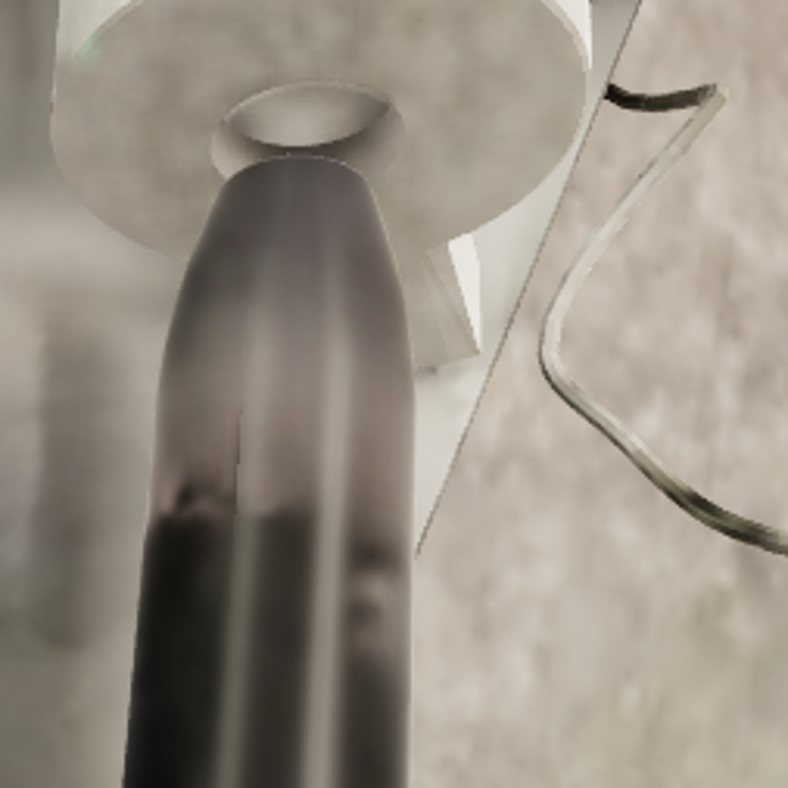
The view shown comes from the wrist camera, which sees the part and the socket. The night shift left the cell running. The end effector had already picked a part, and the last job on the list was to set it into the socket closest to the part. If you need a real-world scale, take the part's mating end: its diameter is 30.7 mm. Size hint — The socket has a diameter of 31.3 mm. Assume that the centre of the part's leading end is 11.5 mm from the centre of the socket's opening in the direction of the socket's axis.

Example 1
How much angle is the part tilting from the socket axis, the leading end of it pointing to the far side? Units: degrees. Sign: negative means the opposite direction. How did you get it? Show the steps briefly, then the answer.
Leading end at (292, 197)
50 mm back along its center line: (277, 487)
If it were straight, that would be at (284, 491)
The difference has a component of 3.8 px to the near side
At about 2.19 px/mm, that's 3.8 / 2.19 = 1.7 mm
Its rear end leans asin(1.7 / 50) = 2° that way, so its leading end points to the far side
So: 2

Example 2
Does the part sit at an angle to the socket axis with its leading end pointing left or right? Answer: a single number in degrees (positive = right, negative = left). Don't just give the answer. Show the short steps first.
Leading end at (292, 197)
50 mm back along its center line: (277, 487)
If it were straight, that would be at (284, 491)
The difference has a component of 7.2 px left
At about 6.79 px/mm, that's 7.2 / 6.79 = 1.1 mm
Its rear end leans asin(1.1 / 50) = 1° that way, so its leading end points right
So: 1

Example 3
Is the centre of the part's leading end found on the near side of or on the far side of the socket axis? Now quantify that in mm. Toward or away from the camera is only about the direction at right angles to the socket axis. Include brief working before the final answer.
Leading end at (292, 197), socket at (305, 145)
Gap along the axis ≈ 11.5 mm
Pushed straight in, it lands at (294, 135)
Its miss has a component of 10.9 px to the near side
Scale that way ≈ 3.8 px/mm
Offset = 10.9 / 3.8 = 2.9 mm
So: near side, 2.9 mm

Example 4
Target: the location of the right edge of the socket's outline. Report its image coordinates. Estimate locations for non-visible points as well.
(405, 139)

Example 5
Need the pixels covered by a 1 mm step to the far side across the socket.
3.8

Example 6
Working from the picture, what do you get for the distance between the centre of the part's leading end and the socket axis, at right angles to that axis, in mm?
3.4 mm
